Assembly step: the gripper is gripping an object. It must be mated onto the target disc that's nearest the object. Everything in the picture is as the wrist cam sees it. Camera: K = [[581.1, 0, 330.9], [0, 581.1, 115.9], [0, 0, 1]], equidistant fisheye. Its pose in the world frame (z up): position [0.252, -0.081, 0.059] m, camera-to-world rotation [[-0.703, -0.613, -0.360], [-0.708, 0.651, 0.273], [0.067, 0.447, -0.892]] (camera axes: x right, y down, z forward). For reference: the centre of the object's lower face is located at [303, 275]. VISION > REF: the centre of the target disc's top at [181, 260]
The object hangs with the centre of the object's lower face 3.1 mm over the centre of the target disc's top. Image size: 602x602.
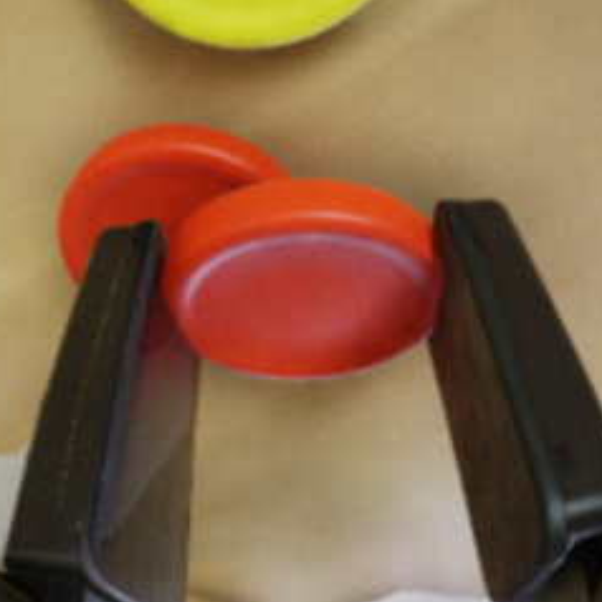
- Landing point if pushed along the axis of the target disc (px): [303, 258]
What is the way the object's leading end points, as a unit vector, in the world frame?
[0.13, -0.13, -0.98]
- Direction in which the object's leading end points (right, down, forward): [-0.07, -0.61, 0.79]
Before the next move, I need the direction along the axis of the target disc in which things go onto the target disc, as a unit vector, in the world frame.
[0.00, 0.00, -1.00]
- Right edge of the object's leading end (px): [436, 279]
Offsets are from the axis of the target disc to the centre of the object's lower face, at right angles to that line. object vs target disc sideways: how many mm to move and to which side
14 mm, left
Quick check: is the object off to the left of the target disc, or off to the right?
It's off to the right.
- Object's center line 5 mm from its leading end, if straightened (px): [305, 306]
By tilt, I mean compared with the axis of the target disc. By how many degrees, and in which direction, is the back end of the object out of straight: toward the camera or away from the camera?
11°, away from the camera
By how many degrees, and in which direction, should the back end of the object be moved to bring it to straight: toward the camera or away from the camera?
11°, toward the camera
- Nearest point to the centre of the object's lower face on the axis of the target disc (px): [177, 278]
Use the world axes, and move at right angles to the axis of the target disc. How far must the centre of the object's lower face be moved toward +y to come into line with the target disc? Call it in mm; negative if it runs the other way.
10
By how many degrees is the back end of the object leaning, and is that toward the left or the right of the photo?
2°, toward the right.
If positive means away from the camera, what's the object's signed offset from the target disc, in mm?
-2 mm
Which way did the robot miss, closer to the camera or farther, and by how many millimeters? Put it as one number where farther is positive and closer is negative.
-2 mm
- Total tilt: 11°
